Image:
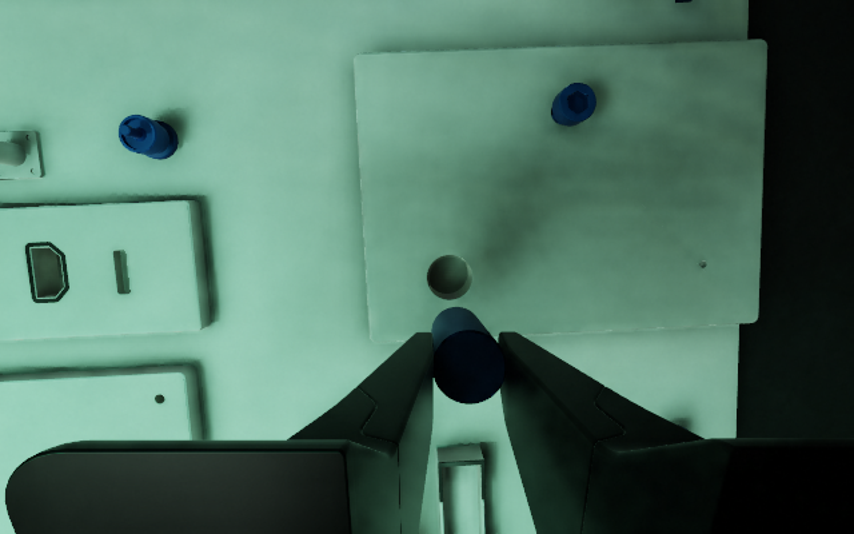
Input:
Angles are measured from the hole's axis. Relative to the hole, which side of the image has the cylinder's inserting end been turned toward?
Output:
Right

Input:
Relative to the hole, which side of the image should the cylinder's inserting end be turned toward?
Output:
Left

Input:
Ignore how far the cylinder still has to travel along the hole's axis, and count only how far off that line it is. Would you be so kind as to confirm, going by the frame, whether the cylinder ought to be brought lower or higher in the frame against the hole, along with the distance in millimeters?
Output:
Higher, 14 mm

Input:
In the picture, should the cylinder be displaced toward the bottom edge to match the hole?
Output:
No

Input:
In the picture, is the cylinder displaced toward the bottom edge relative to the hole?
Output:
Yes

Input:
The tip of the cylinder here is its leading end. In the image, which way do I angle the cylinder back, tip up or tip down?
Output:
Tip up

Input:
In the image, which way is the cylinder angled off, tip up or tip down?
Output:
Tip down

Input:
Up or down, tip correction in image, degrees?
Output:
Up 5°
